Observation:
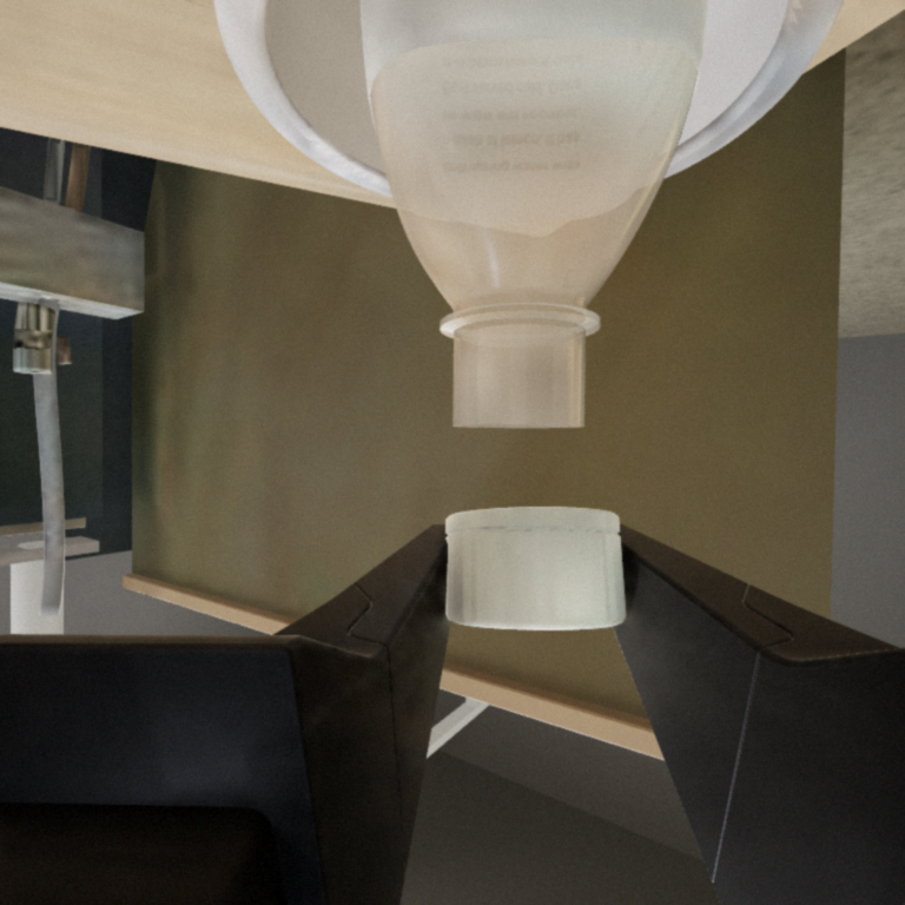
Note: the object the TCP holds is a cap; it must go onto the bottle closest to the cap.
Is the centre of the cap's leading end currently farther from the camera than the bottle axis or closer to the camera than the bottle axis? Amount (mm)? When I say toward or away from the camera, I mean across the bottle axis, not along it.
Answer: Can't tell exactly from this view: somewhere between 8.0 mm closer and 19.0 mm farther. A closer look or another angle would help.
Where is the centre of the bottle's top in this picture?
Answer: (517, 426)
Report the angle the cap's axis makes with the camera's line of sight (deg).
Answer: 84.0°
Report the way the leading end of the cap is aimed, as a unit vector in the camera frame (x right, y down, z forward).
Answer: [0.00, -0.97, 0.23]
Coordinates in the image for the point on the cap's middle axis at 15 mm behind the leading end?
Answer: (532, 598)
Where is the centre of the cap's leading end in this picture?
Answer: (530, 517)
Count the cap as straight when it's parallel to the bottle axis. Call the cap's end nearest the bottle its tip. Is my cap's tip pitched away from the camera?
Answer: Yes.
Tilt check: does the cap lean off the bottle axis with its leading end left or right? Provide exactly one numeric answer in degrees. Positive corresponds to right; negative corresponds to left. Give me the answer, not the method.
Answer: -2.5
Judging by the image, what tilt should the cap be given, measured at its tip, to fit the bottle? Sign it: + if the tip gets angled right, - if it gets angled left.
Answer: 2.5°
